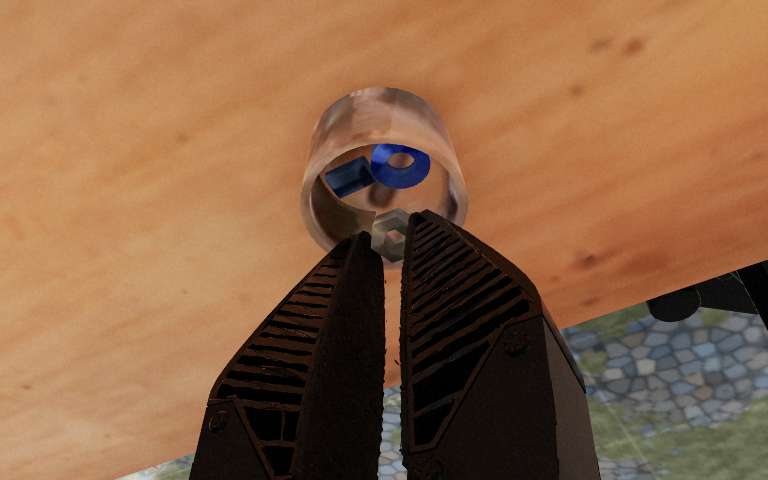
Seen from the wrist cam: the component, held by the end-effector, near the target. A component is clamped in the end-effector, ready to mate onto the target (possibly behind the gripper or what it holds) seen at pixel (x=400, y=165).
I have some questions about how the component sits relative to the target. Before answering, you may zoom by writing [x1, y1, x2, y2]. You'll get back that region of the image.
[300, 90, 470, 260]
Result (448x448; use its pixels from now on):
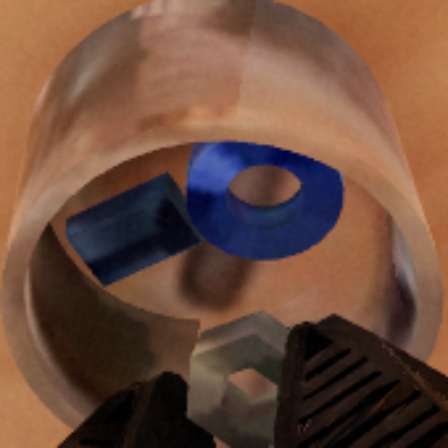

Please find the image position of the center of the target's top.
[264, 198]

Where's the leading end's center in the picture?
[256, 370]

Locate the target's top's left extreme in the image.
[184, 198]

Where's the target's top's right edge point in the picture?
[344, 198]

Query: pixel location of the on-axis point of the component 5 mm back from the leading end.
[248, 396]

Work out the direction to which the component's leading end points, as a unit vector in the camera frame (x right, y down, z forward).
[0.17, -0.48, 0.86]

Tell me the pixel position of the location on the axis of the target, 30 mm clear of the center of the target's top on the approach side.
[263, 401]

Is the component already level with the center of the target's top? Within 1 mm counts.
No

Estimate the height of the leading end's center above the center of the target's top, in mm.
18.9

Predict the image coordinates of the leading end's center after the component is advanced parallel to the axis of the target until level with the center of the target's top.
[257, 248]

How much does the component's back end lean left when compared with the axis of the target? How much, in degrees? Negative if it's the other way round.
+9

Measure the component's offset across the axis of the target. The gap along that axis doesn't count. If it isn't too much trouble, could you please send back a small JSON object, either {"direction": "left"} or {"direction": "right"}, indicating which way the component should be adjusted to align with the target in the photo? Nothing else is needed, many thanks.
{"direction": "right"}

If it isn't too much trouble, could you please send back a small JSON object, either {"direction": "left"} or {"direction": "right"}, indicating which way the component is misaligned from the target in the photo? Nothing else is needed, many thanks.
{"direction": "left"}

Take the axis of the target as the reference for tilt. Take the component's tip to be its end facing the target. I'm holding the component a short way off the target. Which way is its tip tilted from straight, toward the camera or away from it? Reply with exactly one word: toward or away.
away

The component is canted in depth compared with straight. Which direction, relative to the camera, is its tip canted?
Away from the camera

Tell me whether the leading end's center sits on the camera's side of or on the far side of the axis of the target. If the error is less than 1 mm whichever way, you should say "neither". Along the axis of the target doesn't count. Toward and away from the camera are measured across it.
Far side
